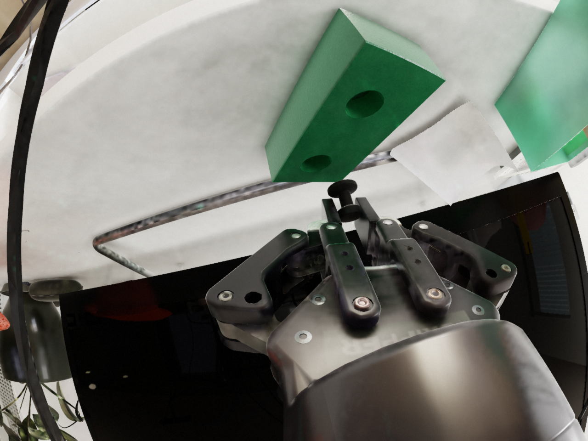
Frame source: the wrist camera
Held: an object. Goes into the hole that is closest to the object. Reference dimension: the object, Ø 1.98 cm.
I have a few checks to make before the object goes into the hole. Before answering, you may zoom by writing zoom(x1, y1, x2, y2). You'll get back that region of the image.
zoom(240, 110, 370, 240)
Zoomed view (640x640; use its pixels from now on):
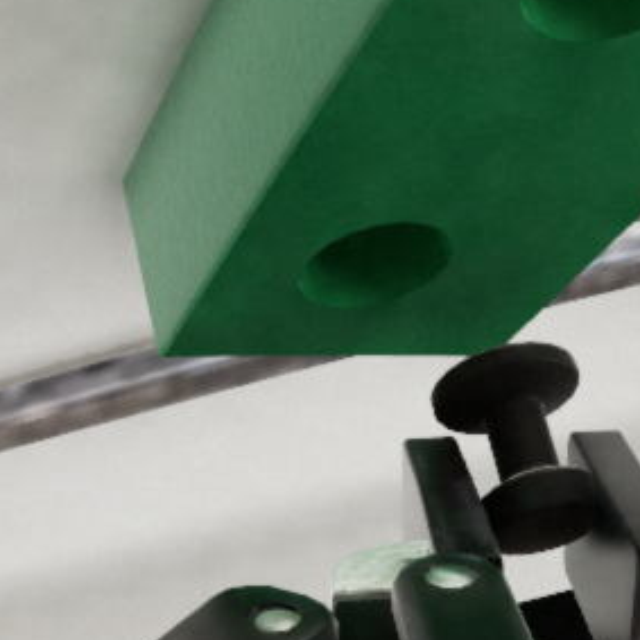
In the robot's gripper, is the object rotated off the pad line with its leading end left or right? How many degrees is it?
left, 8°
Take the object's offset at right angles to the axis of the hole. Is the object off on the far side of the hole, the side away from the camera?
Yes
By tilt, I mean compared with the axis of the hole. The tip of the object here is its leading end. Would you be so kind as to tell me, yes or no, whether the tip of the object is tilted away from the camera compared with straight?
Yes
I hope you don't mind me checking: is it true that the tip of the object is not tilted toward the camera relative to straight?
Yes
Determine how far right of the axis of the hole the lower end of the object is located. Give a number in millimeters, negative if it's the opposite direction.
11.4
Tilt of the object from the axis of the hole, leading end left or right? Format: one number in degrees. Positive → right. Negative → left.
1
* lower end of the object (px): [502, 379]
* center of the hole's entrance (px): [376, 267]
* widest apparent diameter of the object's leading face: 151 px
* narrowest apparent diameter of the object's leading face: 68 px
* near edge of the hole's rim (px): [361, 229]
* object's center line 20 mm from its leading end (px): [542, 516]
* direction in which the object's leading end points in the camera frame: [-0.18, -0.91, 0.37]
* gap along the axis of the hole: 16.1 mm
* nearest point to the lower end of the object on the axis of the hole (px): [408, 375]
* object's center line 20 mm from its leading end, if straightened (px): [545, 519]
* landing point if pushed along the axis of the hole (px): [468, 275]
